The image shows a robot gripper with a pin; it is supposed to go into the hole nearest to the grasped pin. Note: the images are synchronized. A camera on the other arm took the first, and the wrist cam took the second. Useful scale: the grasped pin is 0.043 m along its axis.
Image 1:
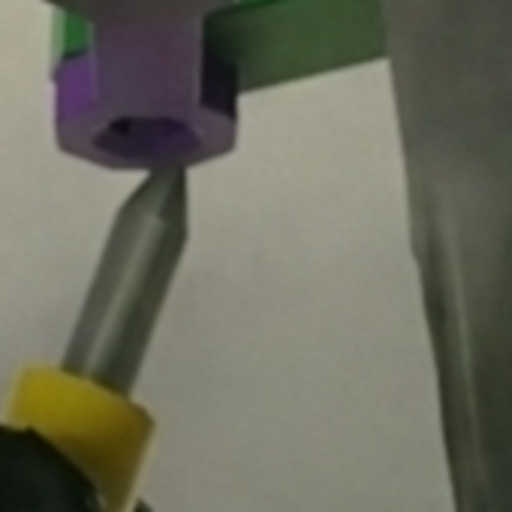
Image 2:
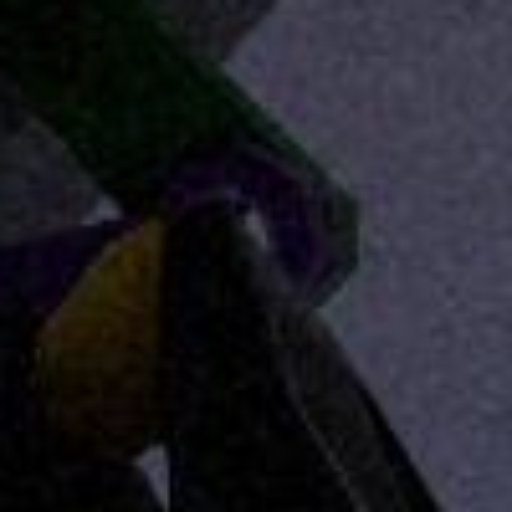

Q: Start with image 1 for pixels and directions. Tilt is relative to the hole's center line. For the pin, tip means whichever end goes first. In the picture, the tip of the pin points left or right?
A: right
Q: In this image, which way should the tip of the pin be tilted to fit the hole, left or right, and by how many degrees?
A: Left, 21 degrees
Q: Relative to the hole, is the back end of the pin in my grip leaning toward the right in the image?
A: No
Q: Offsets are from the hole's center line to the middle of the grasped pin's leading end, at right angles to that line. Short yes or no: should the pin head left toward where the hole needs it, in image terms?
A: Yes
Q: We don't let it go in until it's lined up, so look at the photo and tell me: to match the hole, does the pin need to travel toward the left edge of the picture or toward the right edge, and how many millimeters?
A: Toward the left edge, 2.8 mm
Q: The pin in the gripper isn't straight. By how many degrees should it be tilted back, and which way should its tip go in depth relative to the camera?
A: 7°, tip away from the camera
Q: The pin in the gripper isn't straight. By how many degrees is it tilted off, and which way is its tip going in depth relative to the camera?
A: 7°, tip toward the camera
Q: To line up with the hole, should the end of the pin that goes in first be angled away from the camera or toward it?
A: away
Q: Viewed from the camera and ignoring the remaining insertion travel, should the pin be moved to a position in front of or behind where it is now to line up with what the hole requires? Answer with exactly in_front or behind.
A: in_front
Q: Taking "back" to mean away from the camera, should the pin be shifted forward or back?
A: forward
